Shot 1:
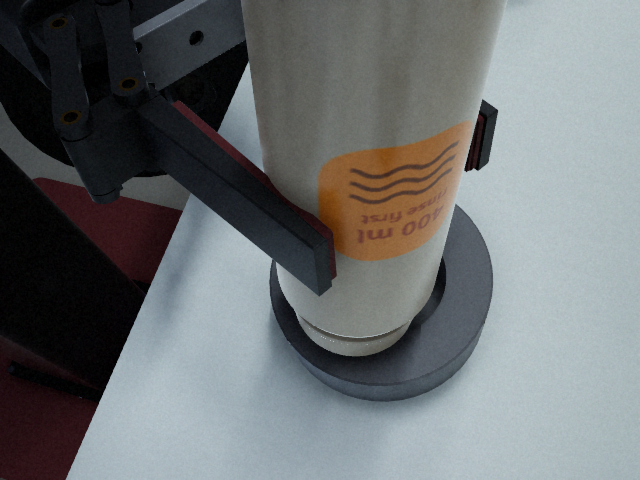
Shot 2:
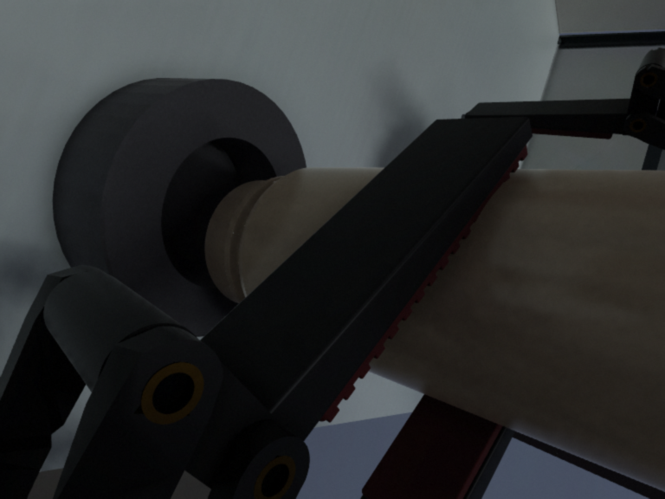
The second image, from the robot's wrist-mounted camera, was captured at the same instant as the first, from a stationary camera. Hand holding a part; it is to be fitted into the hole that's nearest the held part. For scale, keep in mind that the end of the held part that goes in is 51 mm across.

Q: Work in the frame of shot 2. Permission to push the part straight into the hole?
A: No. Swing the part's back end 4° toward the bottom of the picture and 9° further from the camera, pivoting on its leading end. Shift the part 6.8 mm toward the top of the picture and 14.5 mm nearer to the camera. Then slide it straight in.
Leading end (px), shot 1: [354, 301]
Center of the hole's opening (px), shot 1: [379, 274]
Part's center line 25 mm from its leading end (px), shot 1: [356, 269]
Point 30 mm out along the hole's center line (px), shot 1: [375, 244]
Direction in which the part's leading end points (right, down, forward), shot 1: [0.01, 0.53, 0.84]
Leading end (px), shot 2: [259, 243]
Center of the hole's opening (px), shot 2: [228, 215]
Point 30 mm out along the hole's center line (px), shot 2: [292, 232]
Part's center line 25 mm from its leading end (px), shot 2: [305, 252]
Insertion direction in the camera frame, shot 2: [-0.80, -0.22, 0.55]
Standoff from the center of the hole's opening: 4.6 mm
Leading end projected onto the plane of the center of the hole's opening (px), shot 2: [251, 240]
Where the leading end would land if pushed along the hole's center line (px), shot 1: [355, 304]
